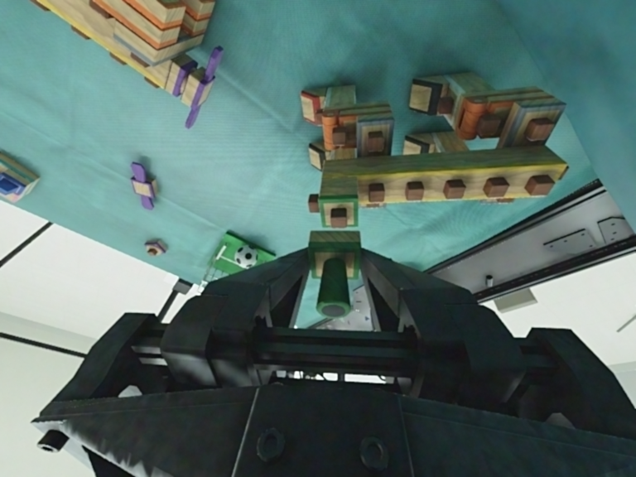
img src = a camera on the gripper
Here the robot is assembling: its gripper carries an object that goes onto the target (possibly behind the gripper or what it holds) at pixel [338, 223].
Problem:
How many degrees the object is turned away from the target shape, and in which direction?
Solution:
3° clockwise
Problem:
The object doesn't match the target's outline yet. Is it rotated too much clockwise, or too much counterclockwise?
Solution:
It's rotated too much clockwise.
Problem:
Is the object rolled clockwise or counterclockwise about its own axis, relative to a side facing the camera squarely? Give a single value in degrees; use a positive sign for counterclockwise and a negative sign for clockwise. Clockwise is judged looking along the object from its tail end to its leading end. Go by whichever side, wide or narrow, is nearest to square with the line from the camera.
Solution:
2
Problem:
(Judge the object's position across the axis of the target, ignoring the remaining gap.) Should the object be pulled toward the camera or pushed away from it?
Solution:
pushed
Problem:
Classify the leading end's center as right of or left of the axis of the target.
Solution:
left
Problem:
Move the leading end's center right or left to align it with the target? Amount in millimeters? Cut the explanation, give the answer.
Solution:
1.7 mm right
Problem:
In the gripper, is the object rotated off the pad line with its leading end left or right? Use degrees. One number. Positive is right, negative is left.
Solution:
0
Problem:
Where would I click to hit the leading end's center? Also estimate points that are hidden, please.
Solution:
(335, 246)
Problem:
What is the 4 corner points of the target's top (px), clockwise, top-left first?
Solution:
(330, 217), (346, 217), (347, 229), (331, 229)
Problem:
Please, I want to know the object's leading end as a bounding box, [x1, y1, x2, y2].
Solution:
[309, 229, 360, 262]
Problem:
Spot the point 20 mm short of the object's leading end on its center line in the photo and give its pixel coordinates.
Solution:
(334, 270)
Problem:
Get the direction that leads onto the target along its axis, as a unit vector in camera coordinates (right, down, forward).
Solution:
[0.09, -0.72, 0.69]
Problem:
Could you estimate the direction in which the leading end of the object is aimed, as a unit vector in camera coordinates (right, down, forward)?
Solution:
[0.07, -0.71, 0.71]
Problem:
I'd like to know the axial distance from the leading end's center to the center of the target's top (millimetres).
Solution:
34.4
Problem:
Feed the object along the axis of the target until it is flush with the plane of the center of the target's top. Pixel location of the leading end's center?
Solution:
(336, 213)
